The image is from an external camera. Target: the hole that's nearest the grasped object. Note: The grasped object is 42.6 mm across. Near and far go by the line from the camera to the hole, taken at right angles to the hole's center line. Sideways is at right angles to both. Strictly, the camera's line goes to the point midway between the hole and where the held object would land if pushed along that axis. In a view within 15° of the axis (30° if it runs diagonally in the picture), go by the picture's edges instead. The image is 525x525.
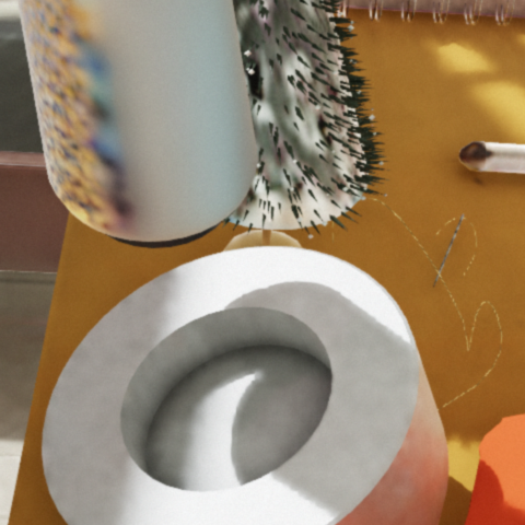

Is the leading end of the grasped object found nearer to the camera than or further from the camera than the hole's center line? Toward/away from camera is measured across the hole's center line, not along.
further
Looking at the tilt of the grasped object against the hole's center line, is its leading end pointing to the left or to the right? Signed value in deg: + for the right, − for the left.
-13
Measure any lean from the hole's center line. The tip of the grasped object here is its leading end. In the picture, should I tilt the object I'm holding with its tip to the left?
No
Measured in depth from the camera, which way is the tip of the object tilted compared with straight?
Away from the camera
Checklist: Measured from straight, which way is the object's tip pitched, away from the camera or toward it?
The tip is pitched 7° away from the camera.
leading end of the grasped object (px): (159, 194)
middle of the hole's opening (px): (224, 394)
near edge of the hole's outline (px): (267, 474)
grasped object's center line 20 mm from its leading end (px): (148, 123)
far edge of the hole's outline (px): (187, 323)
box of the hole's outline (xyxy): [120, 307, 331, 491]
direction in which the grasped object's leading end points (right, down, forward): [-0.01, 0.60, 0.80]
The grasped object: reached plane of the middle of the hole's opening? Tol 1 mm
no
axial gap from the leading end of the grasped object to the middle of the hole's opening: 32.1 mm
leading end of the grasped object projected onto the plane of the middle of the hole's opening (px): (208, 288)
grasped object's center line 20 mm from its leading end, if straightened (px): (123, 125)
